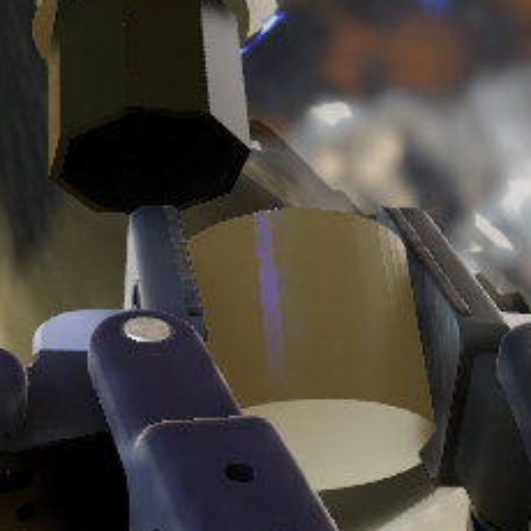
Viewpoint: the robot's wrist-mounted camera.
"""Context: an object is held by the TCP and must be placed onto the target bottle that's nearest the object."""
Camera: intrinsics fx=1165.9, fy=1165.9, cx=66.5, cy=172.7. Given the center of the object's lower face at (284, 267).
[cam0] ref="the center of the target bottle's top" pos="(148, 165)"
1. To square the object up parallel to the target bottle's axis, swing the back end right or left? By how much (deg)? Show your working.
Leading end at (284, 267)
20 mm back along its center line: (299, 407)
If it were straight, that would be at (301, 407)
The difference has a component of 1.8 px left
At about 8.08 px/mm, that's 1.8 / 8.08 = 0.2 mm
Its back end leans asin(0.2 / 20) = 1° that way, so its leading end points right
So: 1 deg right

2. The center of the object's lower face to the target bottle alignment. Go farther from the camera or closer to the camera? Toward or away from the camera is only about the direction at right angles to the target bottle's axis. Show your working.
Leading end at (284, 267), target bottle at (148, 165)
Gap along the axis ≈ 8.5 mm
Pushed straight on, it lands at (277, 213)
Its miss has a component of 59.1 px farther from the camera
Scale that way ≈ 3.92 px/mm
Offset = 59.1 / 3.92 = 15.1 mm
So: Closer

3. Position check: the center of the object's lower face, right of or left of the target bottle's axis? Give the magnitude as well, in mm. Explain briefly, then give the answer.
Leading end at (284, 267), target bottle at (148, 165)
Gap along the axis ≈ 8.5 mm
Pushed straight on, it lands at (277, 213)
Its miss has a component of 123.9 px right
Scale that way ≈ 7.5 px/mm
Offset = 123.9 / 7.5 = 16.5 mm
So: 16.5 mm right
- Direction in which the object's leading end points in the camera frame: [0.01, -0.83, 0.55]
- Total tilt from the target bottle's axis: 1 deg
